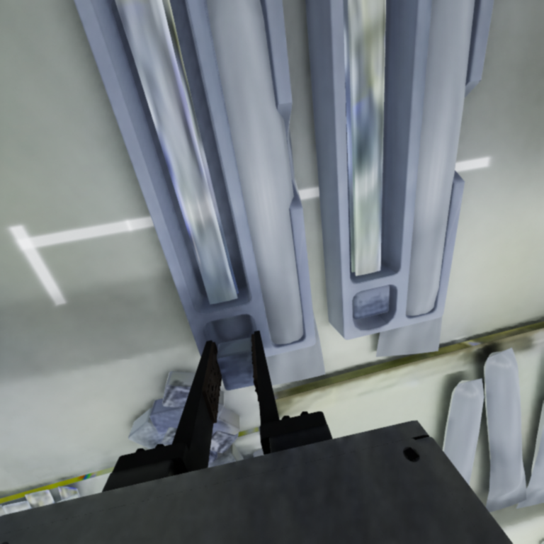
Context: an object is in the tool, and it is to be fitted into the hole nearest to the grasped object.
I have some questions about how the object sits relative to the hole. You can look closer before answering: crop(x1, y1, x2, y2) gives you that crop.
crop(180, 290, 300, 410)
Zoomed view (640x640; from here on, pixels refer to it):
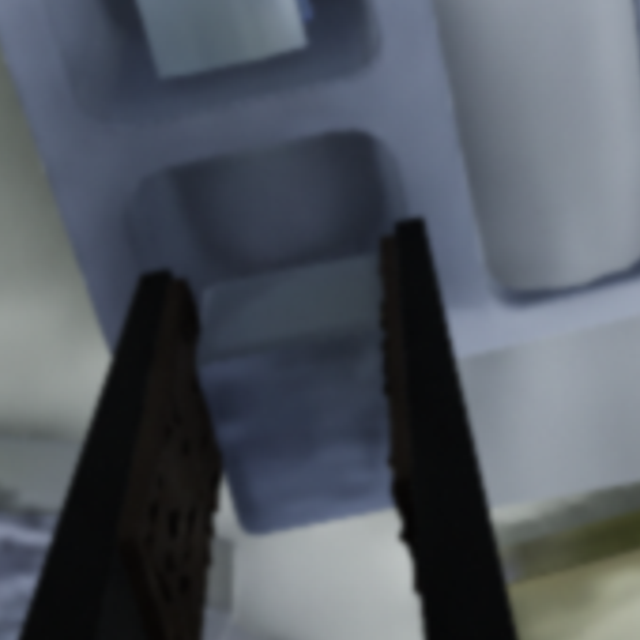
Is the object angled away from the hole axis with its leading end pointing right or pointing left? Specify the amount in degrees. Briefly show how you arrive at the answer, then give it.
Leading end at (318,348)
10 mm back along its center line: (317,398)
If it were straight, that would be at (321,398)
The difference has a component of 3.8 px left
At about 7.31 px/mm, that's 3.8 / 7.31 = 0.5 mm
Its tail end leans asin(0.5 / 10) = 3° that way, so its leading end points right
=> right, 3°
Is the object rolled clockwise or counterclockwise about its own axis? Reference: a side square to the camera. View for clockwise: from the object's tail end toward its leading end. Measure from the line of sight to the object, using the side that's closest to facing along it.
counterclockwise
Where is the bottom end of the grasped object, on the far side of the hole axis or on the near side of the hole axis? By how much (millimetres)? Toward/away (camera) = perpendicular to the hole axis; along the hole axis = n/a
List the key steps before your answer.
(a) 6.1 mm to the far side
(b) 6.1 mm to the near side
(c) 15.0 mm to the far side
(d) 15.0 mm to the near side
Leading end at (318,348), hole at (278,255)
Gap along the axis ≈ 2.7 mm
Pushed straight in, it lands at (317,336)
Its miss has a component of 83.6 px to the far side
Scale that way ≈ 5.57 px/mm
Offset = 83.6 / 5.57 = 15.0 mm
=> c
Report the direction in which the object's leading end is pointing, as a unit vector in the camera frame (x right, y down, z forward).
[-0.11, -0.38, 0.92]
